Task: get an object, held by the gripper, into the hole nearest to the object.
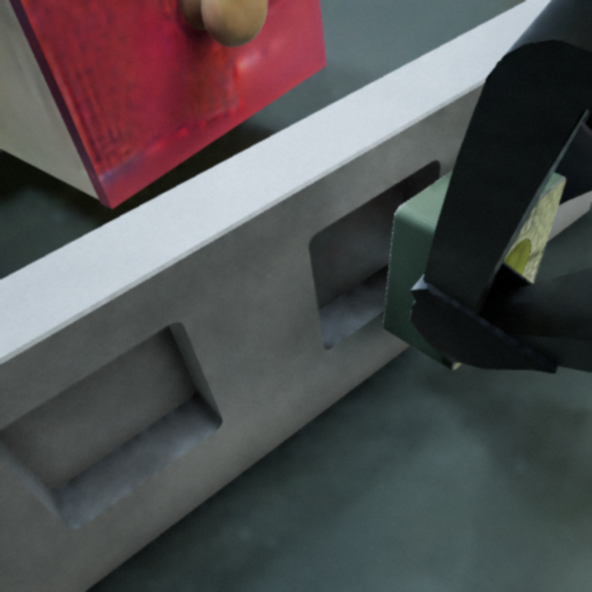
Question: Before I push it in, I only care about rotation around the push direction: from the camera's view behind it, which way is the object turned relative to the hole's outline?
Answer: Clockwise
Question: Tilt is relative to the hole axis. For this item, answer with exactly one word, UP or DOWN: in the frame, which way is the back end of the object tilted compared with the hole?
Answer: UP
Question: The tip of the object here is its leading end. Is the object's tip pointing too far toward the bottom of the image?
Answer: Yes
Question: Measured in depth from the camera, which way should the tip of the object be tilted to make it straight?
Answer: Away from the camera
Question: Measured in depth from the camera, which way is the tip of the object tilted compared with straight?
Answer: Toward the camera
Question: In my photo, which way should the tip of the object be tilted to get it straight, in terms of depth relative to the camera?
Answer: Away from the camera
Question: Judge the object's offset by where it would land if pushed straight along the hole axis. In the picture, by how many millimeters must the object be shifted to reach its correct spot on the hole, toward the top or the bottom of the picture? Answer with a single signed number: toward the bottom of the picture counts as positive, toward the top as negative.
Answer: +11 mm
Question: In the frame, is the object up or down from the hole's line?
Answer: It's up from the line in the frame.
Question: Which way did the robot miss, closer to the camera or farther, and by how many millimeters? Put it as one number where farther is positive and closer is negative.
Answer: +7 mm
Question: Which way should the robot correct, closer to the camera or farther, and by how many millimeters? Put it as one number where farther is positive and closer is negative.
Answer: -7 mm
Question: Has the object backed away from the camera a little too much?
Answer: Yes
